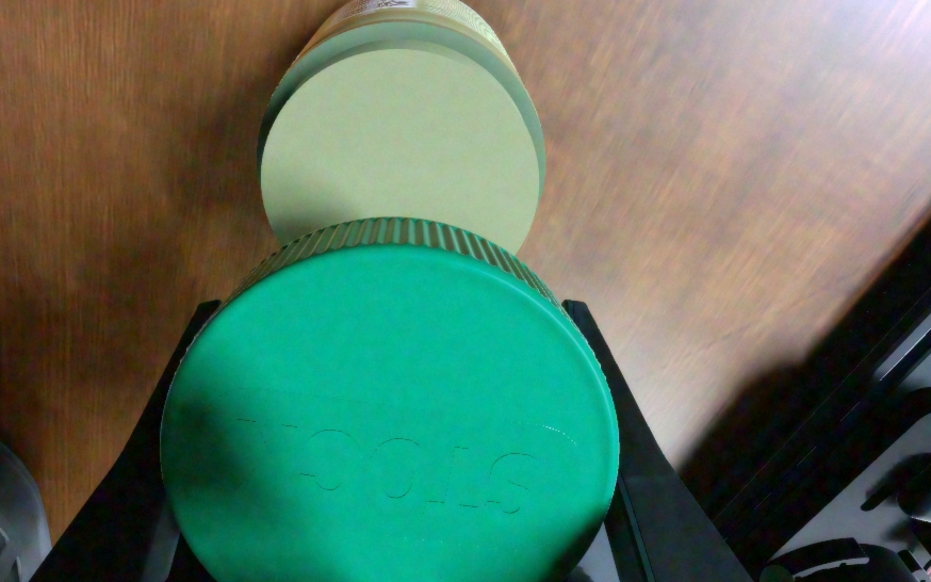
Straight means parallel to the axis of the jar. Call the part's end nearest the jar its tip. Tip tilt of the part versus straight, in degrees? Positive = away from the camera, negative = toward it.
+17°
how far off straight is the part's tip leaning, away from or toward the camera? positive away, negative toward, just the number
+17°
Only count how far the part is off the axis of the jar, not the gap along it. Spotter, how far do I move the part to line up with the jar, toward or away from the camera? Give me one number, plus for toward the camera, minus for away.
+20.5 mm
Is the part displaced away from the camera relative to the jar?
Yes
